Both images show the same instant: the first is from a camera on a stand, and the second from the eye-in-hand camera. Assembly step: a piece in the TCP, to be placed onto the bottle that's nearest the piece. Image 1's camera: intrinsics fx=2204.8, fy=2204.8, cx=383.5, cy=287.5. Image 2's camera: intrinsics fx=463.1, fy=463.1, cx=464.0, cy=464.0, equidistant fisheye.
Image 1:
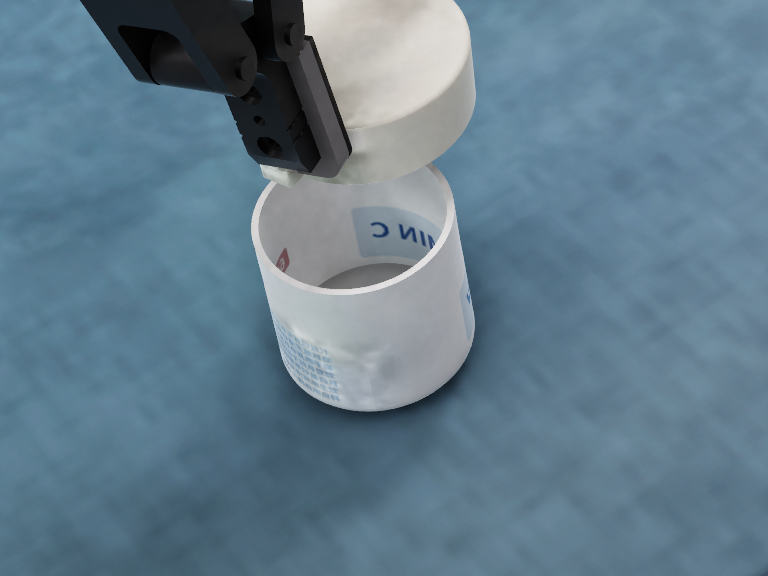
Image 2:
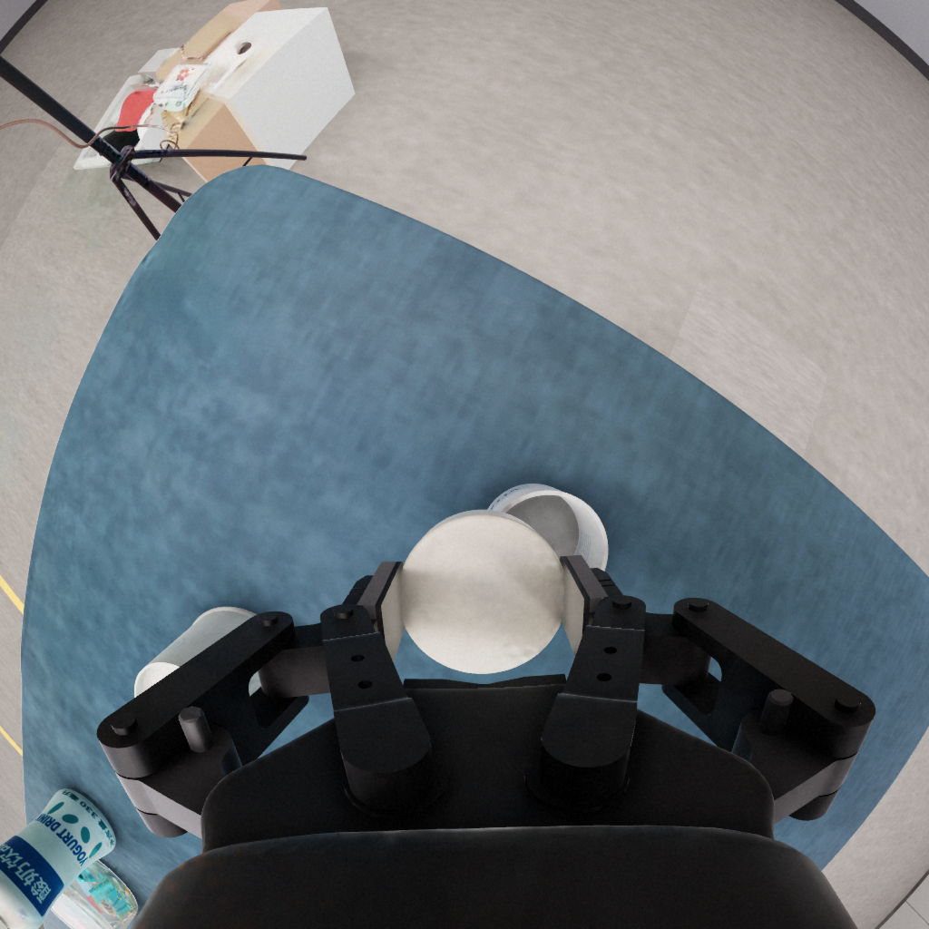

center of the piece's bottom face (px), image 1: (365, 105)
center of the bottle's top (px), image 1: (352, 216)
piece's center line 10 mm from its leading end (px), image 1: (359, 75)
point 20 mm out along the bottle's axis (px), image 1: (339, 158)
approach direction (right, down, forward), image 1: [0.13, 0.64, 0.76]
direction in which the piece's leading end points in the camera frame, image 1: [0.14, 0.66, 0.74]
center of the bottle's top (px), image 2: (547, 553)
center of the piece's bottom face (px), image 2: (481, 582)
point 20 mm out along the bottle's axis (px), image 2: (556, 565)
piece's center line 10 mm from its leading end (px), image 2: (482, 591)
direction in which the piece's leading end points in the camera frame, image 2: [0.03, -0.03, 1.00]
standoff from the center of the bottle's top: 10.4 mm
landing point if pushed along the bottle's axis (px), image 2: (481, 575)
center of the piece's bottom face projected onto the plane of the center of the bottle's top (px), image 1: (371, 135)

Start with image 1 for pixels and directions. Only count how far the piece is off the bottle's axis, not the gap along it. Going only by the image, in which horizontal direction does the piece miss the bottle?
Rightward

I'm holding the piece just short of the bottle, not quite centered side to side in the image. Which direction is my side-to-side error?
Rightward.

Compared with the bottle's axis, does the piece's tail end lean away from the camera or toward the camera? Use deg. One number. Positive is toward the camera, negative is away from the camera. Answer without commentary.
-1

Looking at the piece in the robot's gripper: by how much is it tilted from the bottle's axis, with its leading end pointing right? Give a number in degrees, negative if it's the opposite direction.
1

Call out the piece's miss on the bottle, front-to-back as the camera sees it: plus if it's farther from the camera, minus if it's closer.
+24.8 mm

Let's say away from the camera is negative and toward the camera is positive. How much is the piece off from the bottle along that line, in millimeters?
-24.8 mm

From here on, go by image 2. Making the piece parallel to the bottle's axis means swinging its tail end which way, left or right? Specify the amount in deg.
1° right

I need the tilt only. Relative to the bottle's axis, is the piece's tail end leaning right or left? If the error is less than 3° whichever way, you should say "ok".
ok

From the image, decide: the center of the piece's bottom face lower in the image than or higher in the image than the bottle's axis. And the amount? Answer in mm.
8.2 mm lower
